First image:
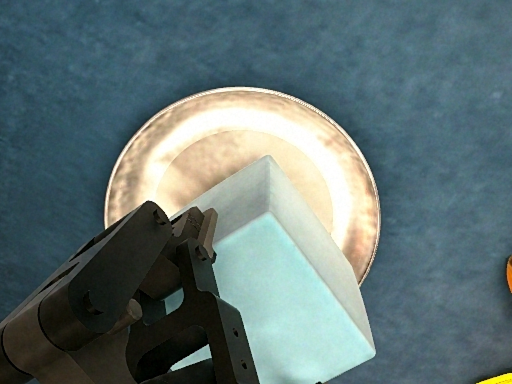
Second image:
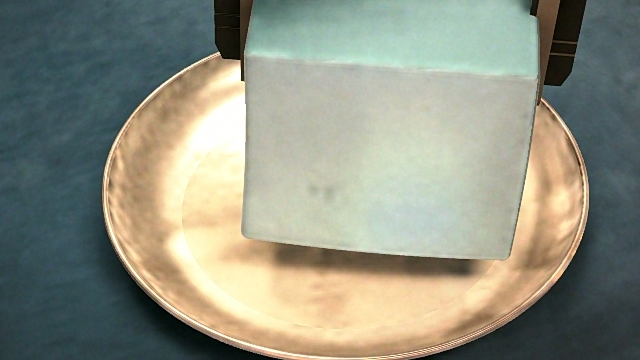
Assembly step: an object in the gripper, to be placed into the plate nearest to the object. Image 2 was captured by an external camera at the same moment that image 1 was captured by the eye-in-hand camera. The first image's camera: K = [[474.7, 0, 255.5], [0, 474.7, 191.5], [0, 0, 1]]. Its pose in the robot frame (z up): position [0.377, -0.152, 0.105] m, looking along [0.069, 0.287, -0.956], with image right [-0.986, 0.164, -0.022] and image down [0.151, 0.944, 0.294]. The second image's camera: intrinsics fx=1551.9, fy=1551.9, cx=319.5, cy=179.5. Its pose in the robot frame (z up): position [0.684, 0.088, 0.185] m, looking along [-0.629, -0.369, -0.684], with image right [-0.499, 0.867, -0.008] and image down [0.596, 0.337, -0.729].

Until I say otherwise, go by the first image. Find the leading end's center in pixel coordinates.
(252, 246)
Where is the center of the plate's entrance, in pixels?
(241, 228)
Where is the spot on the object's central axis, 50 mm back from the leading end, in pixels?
(246, 305)
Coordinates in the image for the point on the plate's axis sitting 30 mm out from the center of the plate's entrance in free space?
(237, 253)
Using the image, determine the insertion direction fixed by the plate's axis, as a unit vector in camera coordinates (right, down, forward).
[0.02, -0.29, 0.96]
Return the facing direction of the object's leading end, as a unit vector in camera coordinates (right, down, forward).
[0.04, -0.35, 0.94]
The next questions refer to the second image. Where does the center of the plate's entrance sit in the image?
(344, 175)
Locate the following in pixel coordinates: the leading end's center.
(378, 163)
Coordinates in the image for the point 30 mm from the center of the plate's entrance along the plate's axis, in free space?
(345, 94)
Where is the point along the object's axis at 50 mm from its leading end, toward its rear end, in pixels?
(389, 27)
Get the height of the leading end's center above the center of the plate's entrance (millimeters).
5.1 mm
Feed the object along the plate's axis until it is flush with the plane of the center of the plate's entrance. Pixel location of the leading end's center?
(378, 177)
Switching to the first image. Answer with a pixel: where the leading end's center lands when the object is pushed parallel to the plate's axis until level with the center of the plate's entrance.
(252, 242)
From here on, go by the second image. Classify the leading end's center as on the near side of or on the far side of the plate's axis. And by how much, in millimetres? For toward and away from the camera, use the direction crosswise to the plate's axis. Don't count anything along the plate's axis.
near side, 0.5 mm
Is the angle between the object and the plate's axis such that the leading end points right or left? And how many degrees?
left, 2°
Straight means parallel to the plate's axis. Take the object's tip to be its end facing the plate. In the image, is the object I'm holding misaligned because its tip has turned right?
No
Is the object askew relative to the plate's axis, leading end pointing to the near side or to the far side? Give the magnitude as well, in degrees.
far side, 3°
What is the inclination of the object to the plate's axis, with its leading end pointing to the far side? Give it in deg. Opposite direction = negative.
3
